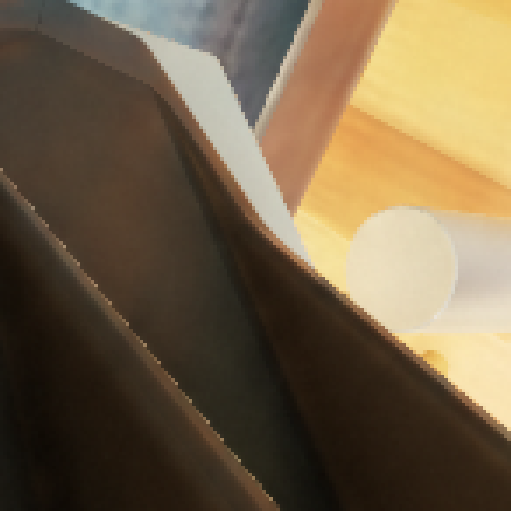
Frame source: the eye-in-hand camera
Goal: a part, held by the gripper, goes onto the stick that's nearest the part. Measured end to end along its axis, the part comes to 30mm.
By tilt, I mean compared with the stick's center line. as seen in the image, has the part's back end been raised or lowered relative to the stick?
it's been raised.

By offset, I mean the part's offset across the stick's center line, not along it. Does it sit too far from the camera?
Yes.

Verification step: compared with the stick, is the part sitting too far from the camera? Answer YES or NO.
YES

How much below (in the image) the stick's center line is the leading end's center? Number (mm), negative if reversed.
0.0

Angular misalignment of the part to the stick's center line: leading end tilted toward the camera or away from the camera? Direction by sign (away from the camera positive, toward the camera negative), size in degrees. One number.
1

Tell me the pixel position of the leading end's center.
(167, 253)

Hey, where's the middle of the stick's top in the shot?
(398, 268)

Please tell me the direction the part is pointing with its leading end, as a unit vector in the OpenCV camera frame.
[0.73, 0.10, 0.67]

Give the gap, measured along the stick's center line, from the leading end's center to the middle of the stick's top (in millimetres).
35.8 mm

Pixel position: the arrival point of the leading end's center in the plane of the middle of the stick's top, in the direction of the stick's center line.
(375, 267)
